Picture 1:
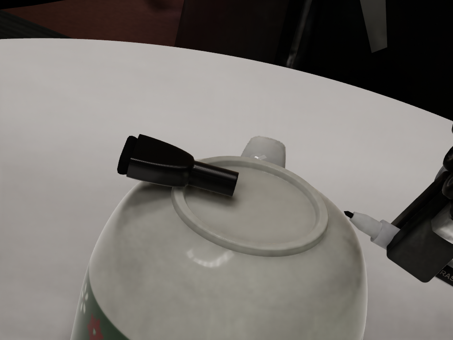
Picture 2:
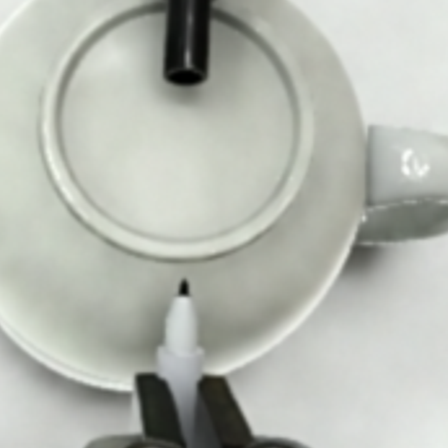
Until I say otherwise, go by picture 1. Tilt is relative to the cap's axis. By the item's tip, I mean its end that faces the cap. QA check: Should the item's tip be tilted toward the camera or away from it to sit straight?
The tip should be tilted 13° away from the camera.
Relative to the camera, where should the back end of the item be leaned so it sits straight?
Toward the camera
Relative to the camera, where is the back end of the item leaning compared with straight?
Away from the camera
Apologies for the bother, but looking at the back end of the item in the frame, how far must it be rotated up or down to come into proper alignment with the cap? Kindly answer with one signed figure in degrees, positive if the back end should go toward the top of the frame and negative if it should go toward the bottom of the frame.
+14°
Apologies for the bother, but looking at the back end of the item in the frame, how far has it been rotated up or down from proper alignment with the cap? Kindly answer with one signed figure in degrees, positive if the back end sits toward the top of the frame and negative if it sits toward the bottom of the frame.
-14°
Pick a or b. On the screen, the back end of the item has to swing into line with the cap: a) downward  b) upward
b
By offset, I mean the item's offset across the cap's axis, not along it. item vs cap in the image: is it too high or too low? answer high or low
high
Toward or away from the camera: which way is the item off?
Away from the camera
